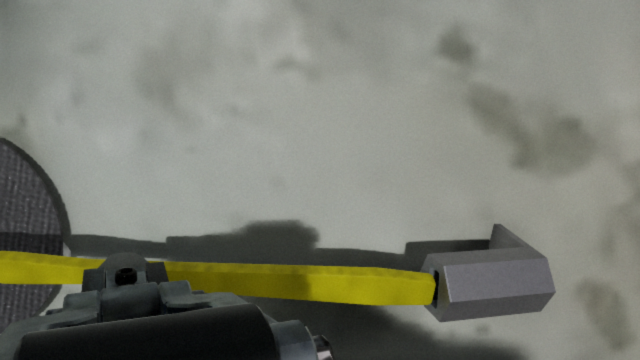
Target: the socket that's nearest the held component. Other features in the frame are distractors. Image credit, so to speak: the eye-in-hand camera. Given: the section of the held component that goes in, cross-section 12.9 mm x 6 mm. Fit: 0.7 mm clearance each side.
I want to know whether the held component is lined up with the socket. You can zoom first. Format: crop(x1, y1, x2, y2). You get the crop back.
crop(290, 170, 480, 360)
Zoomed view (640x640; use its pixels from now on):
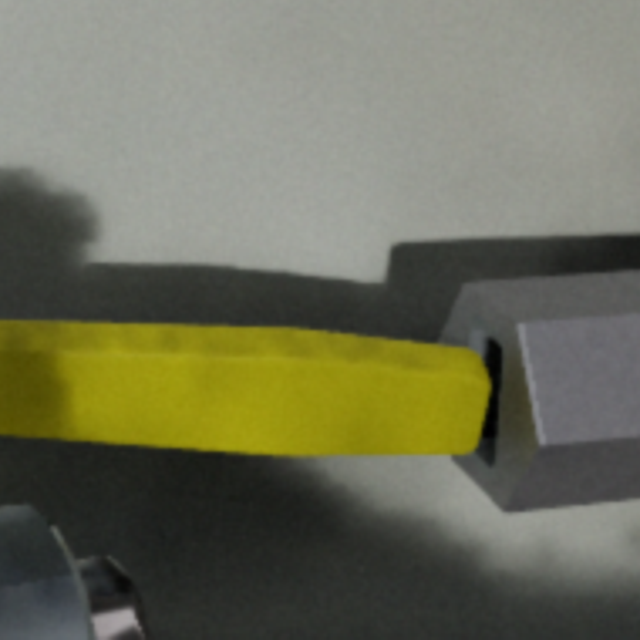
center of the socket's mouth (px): [482, 395]
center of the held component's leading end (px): [480, 402]
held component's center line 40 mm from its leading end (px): [105, 381]
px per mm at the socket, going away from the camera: 4.2
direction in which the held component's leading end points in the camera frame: [1.00, 0.07, 0.06]
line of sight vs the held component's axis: 72 deg
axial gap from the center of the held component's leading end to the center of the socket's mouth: 2.1 mm
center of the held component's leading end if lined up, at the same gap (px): [465, 396]
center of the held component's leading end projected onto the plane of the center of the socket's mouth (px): [498, 400]
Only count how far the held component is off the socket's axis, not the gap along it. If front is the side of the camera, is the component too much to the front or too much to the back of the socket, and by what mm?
Too much to the front, 3.4 mm.
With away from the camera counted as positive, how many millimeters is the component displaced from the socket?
-3.4 mm
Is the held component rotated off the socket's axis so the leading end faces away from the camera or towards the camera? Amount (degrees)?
towards, 8 deg
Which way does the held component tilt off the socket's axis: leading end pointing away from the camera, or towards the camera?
towards
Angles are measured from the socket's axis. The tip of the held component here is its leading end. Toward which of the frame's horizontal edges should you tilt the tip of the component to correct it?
Toward the top edge
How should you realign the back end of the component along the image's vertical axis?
Tilt it down
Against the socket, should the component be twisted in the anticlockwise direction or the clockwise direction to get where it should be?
anticlockwise
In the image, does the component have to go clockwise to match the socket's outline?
No.
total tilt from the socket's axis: 11 deg
